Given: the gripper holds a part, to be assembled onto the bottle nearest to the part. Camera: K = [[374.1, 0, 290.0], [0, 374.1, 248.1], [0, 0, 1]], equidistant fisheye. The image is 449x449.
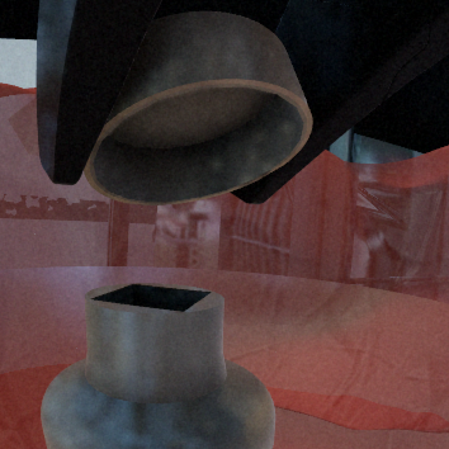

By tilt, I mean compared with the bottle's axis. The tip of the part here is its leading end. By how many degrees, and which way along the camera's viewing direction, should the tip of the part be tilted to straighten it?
21° away from the camera

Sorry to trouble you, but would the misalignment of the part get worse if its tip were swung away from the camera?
No

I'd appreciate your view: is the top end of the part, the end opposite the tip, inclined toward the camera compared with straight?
No

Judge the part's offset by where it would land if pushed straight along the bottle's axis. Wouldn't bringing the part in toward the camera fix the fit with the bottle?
No

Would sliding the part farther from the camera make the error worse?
No

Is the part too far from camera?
No

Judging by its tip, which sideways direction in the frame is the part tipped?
Right

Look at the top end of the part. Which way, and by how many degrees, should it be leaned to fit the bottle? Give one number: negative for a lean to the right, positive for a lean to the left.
-15°

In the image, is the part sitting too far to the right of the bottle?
Yes
